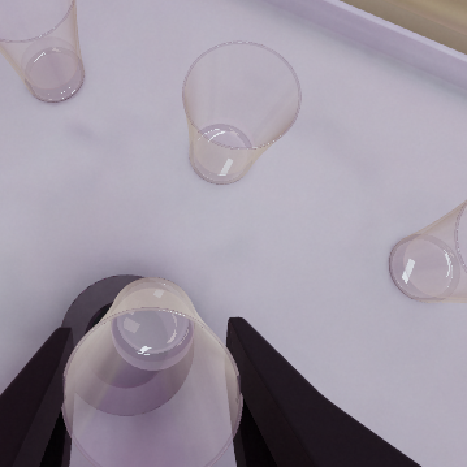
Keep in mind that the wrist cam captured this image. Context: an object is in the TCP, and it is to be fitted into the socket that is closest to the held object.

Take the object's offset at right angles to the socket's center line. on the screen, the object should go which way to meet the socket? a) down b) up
a
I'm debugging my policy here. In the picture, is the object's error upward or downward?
Upward
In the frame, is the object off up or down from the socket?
up
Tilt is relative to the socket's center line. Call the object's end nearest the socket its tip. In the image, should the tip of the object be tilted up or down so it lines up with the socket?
down
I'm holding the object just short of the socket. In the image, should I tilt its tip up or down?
Down
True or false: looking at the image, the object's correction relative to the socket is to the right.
False
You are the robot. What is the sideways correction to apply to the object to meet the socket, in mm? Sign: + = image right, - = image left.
-8 mm
